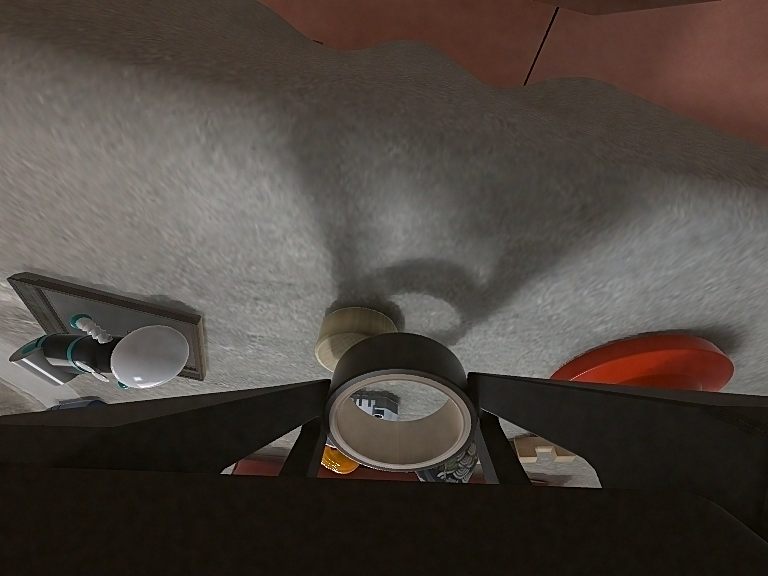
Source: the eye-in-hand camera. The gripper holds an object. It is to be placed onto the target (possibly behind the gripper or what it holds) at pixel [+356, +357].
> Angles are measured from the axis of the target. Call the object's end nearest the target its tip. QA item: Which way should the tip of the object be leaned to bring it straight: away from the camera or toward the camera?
The tip should be leaned 15.4° toward the camera.

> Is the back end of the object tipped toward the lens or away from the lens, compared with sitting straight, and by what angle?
Toward the lens, 15.4°

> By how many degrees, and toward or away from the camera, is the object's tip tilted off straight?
15.4 degrees, away from the camera.

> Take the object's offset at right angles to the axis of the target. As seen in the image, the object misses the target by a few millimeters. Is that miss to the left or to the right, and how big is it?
To the right, 17 mm

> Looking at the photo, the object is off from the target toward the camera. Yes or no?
No
